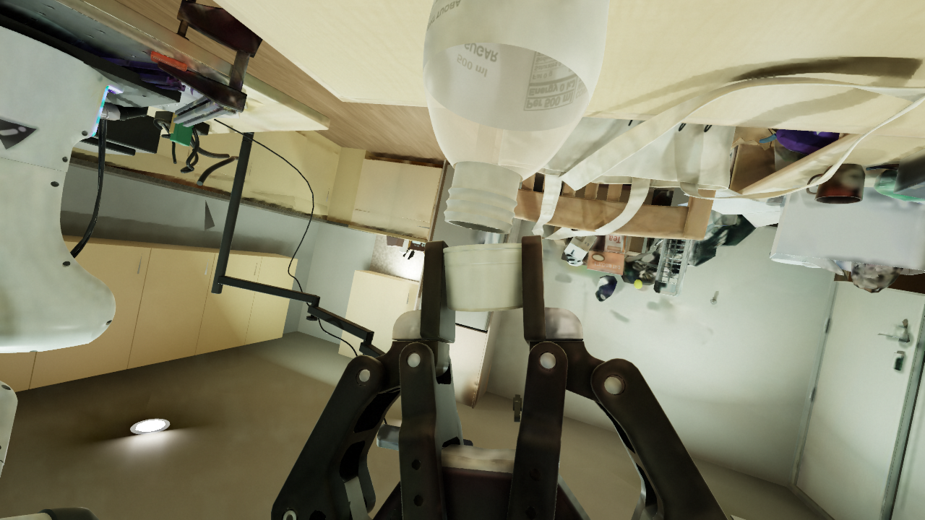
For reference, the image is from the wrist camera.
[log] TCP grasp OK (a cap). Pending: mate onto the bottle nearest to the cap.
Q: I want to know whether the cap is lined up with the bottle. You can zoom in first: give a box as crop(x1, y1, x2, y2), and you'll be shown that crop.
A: crop(420, 180, 580, 340)
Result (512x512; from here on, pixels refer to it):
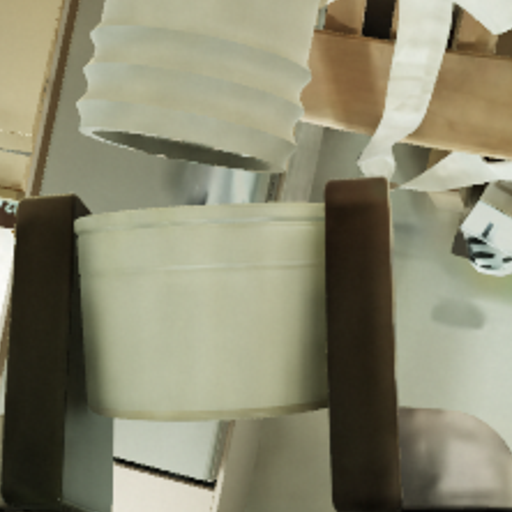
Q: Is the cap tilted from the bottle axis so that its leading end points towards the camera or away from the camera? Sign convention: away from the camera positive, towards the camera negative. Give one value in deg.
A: +1
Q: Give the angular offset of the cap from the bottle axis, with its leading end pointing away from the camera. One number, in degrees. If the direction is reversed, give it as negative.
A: +1
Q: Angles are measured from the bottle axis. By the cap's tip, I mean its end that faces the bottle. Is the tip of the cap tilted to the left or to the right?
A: The tip is tilted to the left.
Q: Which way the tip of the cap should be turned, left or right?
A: It should be turned to the right.
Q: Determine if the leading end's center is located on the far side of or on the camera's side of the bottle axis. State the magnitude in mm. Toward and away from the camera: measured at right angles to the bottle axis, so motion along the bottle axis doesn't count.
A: Unclear from this view: probably between 8 mm to the camera's side and 4 mm to the far side. A closer look or another angle would help.
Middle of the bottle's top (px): (181, 151)
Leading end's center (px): (205, 213)
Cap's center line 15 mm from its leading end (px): (211, 337)
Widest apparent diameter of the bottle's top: 210 px
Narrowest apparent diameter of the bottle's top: 21 px
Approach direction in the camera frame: [0.20, -0.98, 0.00]
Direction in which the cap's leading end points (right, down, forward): [-0.05, -1.00, 0.03]
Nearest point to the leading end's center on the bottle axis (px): (170, 205)
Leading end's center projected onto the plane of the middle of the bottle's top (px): (216, 160)
